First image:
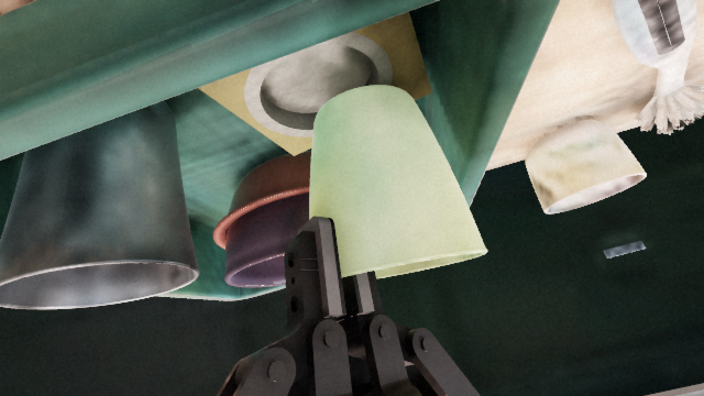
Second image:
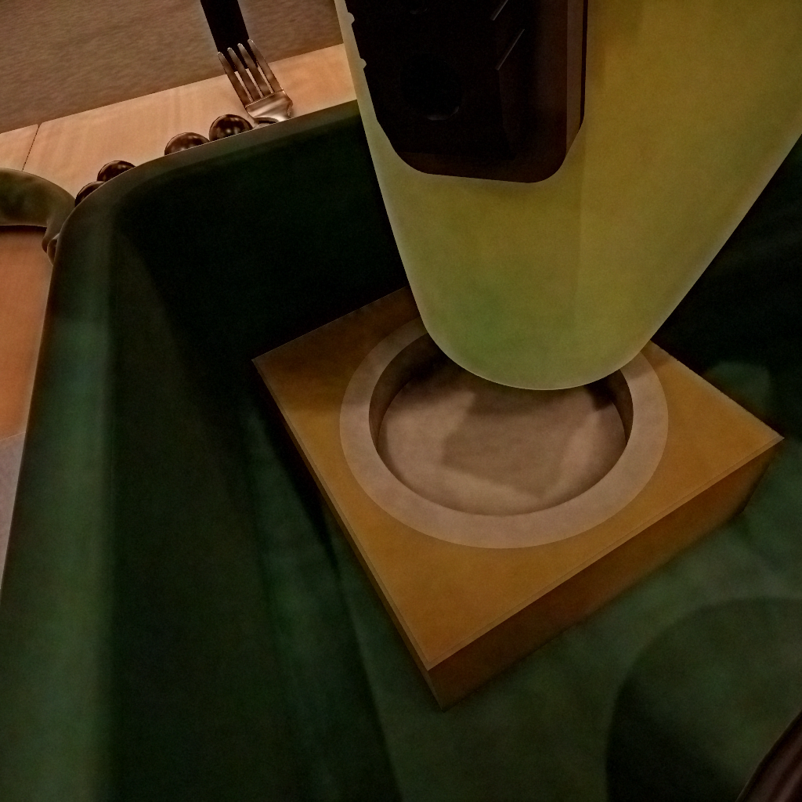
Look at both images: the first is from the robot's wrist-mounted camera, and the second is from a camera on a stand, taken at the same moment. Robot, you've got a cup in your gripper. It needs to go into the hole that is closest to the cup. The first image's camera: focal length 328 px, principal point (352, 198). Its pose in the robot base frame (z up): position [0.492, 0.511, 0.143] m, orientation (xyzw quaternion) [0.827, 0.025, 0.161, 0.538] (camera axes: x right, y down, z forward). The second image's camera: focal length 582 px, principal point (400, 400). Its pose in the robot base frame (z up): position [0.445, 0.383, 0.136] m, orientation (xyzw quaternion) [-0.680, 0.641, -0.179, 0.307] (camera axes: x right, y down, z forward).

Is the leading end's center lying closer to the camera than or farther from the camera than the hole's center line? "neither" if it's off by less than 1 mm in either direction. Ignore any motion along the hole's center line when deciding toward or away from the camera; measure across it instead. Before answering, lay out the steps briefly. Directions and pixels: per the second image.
The second image: leading end at (532, 308), hole at (495, 401)
The first image: leading end at (363, 114), hole at (321, 93)
Let g be the gap along the axis, d the offset away from the second image's camera, and s the offset to the right in the second image
s ≈ 8.5 mm
In the second image it looks 22.0 mm out along the axis: 0.65 g + 0.76 d - 0.04 s = 22.0
In the first image it looks 19.0 mm across the axis (right is positive): 0.95 d - 0.31 s = 19.0
Solving: g = 7.7 mm, d = 22.8 mm
Final answer: farther
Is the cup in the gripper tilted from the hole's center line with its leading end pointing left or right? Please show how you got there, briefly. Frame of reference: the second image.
Leading end at (532, 308)
30 mm back along its center line: (550, 196)
If it were straight, that would be at (534, 194)
The difference has a component of 15.9 px right
At about 5.14 px/mm, that's 15.9 / 5.14 = 3.1 mm
Its tail end leans asin(3.1 / 30) = 6° that way, so its leading end points left
Final answer: left
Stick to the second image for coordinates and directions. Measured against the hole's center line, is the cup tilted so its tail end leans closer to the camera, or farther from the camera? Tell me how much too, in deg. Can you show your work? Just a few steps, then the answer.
Leading end at (532, 308)
30 mm back along its center line: (550, 196)
If it were straight, that would be at (534, 194)
The difference has a component of 3.3 px closer to the camera
At about 2.68 px/mm, that's 3.3 / 2.68 = 1.2 mm
Its tail end leans asin(1.2 / 30) = 2° that way, so its leading end points farther from the camera
Final answer: 2° closer
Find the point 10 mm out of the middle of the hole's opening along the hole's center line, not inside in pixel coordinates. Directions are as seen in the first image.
(325, 110)
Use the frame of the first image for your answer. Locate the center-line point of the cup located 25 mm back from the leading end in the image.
(373, 157)
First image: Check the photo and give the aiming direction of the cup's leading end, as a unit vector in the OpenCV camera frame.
[-0.18, -0.94, 0.29]
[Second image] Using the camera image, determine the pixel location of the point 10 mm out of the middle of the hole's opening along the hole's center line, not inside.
(494, 371)
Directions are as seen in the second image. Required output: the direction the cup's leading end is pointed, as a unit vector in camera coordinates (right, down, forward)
[0.05, 0.61, 0.79]
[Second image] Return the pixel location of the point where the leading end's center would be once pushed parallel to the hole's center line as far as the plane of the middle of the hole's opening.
(531, 331)
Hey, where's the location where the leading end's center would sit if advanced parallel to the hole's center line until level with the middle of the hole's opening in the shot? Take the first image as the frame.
(360, 103)
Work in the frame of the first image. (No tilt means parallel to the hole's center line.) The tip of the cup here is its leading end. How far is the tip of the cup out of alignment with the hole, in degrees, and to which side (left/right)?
4 degrees, right
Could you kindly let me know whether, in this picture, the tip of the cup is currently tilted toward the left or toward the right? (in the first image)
The tip is tilted toward the right.
